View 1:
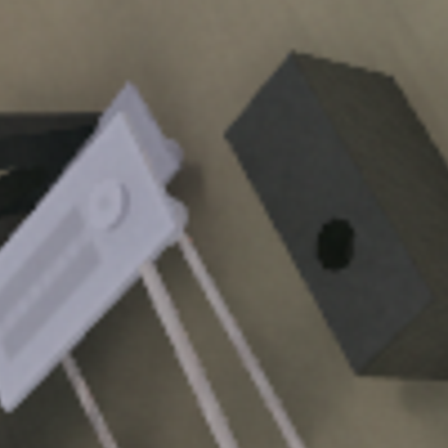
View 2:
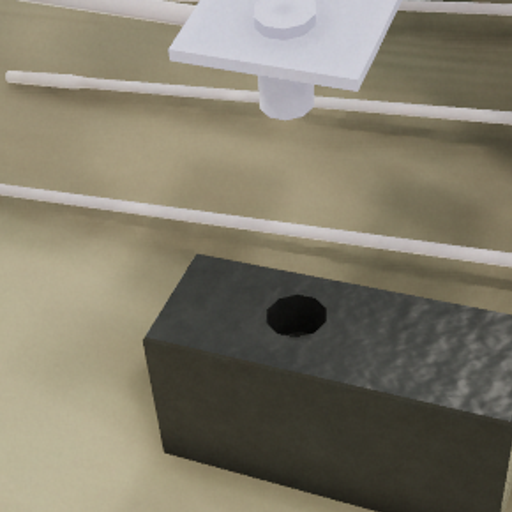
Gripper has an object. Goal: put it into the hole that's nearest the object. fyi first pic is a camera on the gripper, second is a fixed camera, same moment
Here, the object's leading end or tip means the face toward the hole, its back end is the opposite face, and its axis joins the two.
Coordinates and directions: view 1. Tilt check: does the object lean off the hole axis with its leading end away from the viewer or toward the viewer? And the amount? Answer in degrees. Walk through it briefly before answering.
If it were straight, the object would be seen about 48° from end-on
It's seen about 47° from end-on
Its back end leans 48 - 47 = 1° toward the viewer, so its leading end points away from the viewer
Answer: Away, 1 degree
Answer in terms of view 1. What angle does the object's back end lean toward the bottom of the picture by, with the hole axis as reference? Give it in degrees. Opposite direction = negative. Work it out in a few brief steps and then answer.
Leading end at (170, 221)
10 mm back along its center line: (115, 206)
If it were straight, that would be at (113, 214)
The difference has a component of 8.1 px toward the top of the picture
At about 7.79 px/mm, that's 8.1 / 7.79 = 1.0 mm
Its back end leans asin(1.0 / 10) = 6° that way, so its leading end points toward the bottom of the picture
Answer: -6
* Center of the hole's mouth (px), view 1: (335, 245)
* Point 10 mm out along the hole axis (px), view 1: (289, 239)
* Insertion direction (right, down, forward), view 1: [0.71, -0.01, 0.71]
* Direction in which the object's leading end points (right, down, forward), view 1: [0.67, 0.09, 0.73]
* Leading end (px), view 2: (286, 102)
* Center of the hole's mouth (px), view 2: (296, 315)
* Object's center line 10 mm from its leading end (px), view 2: (285, 25)
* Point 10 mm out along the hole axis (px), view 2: (293, 258)
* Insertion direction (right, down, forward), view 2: [0.14, 0.68, 0.72]
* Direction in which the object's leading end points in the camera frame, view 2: [0.13, 0.60, 0.79]
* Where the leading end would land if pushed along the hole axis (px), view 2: (296, 317)
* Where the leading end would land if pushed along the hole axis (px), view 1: (336, 243)
